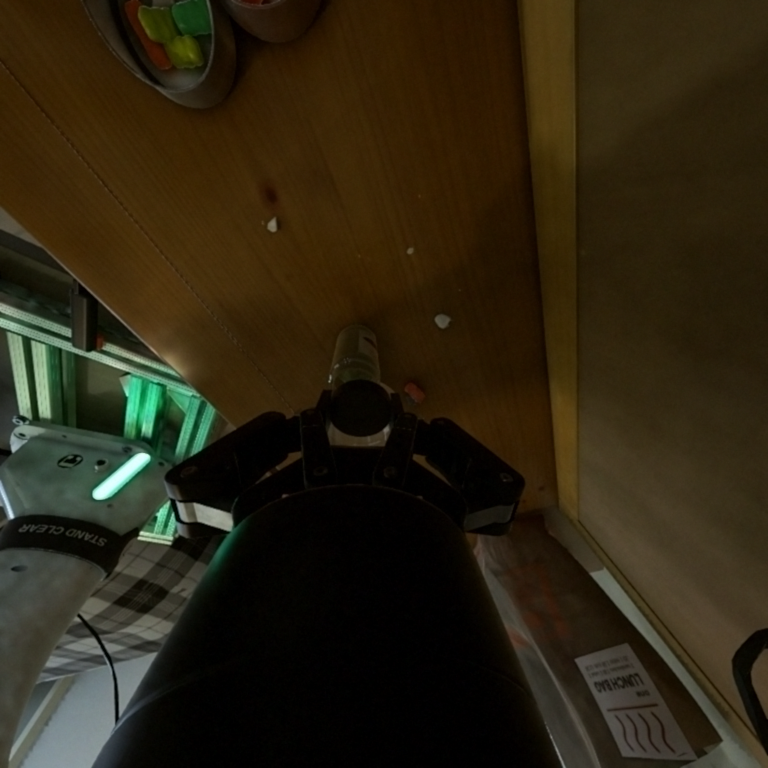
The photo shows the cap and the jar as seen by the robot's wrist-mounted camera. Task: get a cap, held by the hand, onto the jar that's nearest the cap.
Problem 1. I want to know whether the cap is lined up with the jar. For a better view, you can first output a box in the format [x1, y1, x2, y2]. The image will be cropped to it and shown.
[300, 330, 410, 440]
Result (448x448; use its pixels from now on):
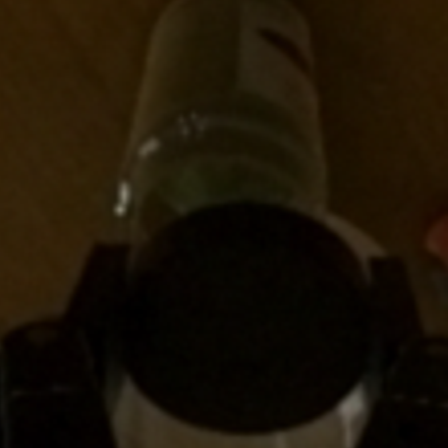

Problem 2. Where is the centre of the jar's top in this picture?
(221, 241)

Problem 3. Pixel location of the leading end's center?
(248, 302)

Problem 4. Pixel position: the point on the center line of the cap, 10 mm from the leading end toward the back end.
(246, 339)

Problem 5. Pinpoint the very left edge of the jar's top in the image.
(118, 237)

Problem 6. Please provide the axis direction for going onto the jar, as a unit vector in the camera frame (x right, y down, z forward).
[-0.06, -0.55, 0.83]

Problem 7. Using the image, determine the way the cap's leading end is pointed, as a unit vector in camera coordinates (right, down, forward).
[-0.04, -0.57, 0.82]

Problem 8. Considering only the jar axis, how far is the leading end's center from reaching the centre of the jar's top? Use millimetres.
16.1 mm

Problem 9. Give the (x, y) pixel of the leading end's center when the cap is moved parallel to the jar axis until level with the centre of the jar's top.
(249, 251)

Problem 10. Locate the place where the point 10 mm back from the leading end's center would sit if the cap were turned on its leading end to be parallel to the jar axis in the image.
(247, 338)

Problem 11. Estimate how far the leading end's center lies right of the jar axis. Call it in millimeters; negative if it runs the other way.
+5.4

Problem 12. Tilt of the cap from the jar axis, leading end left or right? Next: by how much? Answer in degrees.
Right, 1 degree

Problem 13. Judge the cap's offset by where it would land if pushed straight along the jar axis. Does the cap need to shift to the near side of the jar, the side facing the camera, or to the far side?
near

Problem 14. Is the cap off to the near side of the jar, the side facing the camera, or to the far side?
far

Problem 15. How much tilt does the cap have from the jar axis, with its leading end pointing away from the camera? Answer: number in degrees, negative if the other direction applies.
-1

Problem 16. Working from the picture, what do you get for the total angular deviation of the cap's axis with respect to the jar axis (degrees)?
2 degrees

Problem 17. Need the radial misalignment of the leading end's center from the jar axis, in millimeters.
5.8 mm
